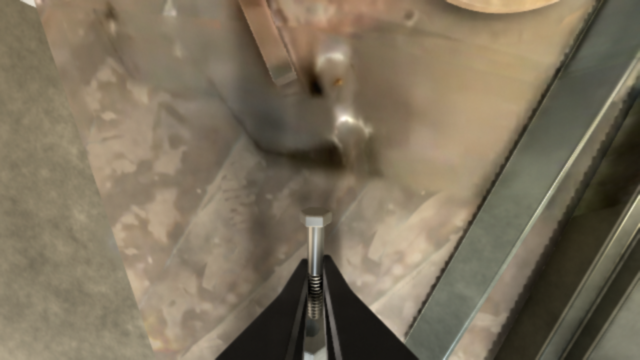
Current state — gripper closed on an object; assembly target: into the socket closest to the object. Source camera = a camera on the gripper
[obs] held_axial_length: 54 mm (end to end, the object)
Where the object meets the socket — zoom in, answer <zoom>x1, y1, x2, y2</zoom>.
<zoom>260, 250, 370, 360</zoom>
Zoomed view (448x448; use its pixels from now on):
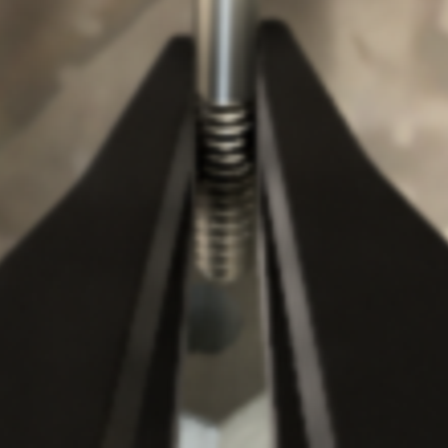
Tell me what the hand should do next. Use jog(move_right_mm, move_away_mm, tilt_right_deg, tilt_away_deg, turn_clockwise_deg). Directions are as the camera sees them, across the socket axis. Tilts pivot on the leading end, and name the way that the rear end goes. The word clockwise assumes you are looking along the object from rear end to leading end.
jog(-2.4, -0.4, 5, 1, 0)
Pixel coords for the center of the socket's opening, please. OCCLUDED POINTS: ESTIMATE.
(200, 317)
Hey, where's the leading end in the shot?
(226, 259)
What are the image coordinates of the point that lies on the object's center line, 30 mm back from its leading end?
(226, 38)
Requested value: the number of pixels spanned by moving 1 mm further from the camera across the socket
6.7
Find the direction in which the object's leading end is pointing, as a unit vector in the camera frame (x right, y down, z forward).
[0.00, 0.98, 0.19]
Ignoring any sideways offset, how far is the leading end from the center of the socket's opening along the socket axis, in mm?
8.3 mm
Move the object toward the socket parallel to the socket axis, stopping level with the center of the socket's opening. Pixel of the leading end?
(220, 317)
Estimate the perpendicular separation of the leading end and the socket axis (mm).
2.5 mm
